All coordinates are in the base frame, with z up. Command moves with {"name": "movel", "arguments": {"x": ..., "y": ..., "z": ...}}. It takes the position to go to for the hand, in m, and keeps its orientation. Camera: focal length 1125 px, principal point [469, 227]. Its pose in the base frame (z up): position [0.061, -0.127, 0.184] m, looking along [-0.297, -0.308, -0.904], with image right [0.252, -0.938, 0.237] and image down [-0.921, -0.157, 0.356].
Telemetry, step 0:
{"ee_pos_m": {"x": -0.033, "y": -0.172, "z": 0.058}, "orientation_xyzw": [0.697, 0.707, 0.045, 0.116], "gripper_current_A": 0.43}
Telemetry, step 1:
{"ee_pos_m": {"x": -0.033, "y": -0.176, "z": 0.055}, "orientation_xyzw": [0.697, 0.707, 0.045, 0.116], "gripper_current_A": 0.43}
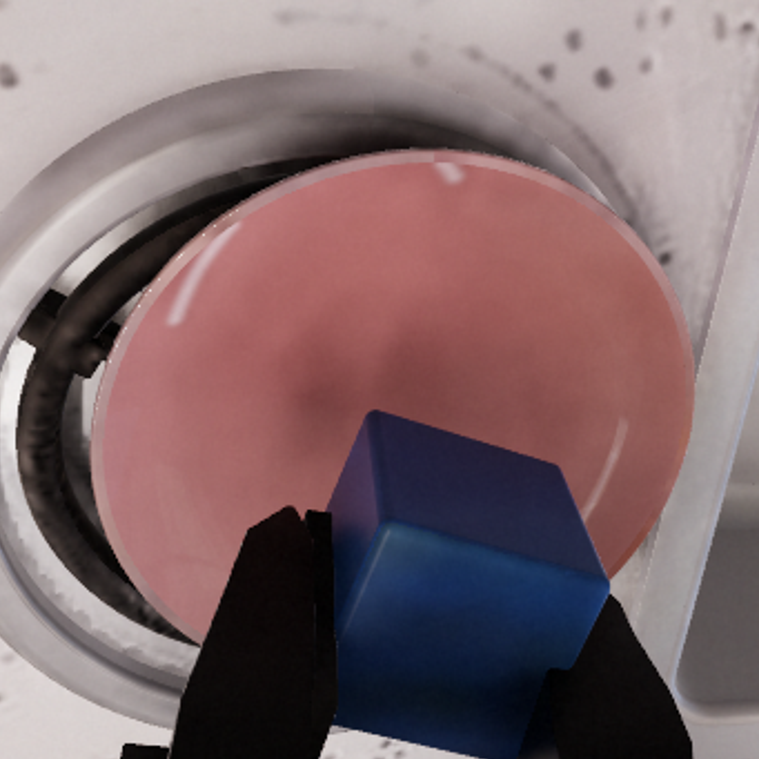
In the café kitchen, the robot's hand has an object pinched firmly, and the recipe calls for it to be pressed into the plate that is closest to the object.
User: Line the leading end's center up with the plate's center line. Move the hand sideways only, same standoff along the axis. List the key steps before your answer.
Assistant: Now at {"x": -0.033, "y": -0.176, "z": 0.055}
Move by {"x": 0.001, "y": -0.001, "z": 0.000}
x: -0.033 + 0.001 = -0.032
y: -0.176 - 0.001 = -0.177
z: 0.055 + 0.000 = 0.055
Answer: {"name": "movel", "arguments": {"x": -0.032, "y": -0.177, "z": 0.055}}

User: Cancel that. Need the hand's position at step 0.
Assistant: {"x": -0.033, "y": -0.172, "z": 0.058}
